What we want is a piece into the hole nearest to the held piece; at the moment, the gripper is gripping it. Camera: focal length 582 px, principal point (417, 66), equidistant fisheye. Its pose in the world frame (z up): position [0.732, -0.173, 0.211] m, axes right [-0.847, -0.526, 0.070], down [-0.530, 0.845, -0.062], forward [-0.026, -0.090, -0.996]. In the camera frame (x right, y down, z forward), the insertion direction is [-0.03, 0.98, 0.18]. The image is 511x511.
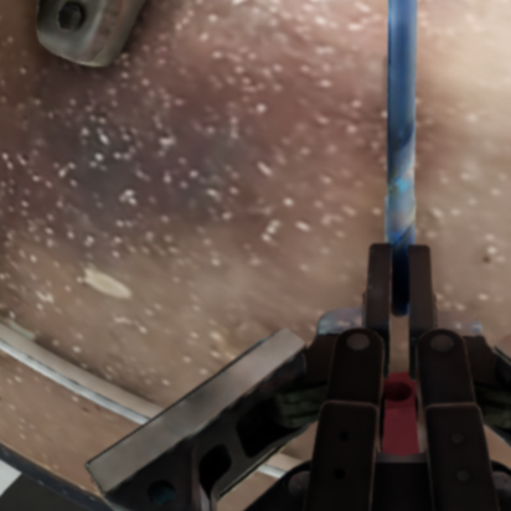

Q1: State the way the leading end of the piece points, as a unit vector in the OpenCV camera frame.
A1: [-0.02, 0.99, 0.16]
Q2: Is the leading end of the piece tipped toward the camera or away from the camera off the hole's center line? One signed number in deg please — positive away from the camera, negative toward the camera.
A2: -1
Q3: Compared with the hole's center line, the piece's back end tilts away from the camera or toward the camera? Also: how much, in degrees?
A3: 1° away
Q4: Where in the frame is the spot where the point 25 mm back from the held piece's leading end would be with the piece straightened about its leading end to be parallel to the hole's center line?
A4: (400, 247)
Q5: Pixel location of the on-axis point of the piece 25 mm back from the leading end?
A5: (400, 246)
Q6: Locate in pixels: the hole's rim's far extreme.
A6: (396, 381)
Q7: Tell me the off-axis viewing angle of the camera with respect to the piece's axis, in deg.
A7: 56
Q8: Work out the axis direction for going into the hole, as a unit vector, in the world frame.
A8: [-0.50, 0.83, -0.24]
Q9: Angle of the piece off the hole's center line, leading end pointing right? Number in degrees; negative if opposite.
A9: 0
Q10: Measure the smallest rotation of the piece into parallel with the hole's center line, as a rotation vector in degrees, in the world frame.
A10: [-1, -1, 0]
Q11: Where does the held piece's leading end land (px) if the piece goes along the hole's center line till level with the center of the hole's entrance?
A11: (398, 387)
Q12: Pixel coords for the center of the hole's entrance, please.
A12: (396, 391)
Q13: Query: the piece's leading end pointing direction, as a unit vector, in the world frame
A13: [-0.51, 0.83, -0.22]
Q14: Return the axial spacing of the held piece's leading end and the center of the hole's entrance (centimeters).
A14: 3.28
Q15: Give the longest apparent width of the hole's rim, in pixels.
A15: 31
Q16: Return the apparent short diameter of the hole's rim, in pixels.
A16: 20
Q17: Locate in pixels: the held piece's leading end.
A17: (399, 314)
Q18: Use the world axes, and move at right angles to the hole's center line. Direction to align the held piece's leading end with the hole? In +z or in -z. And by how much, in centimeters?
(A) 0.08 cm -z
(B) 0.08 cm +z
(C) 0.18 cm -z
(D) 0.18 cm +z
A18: D
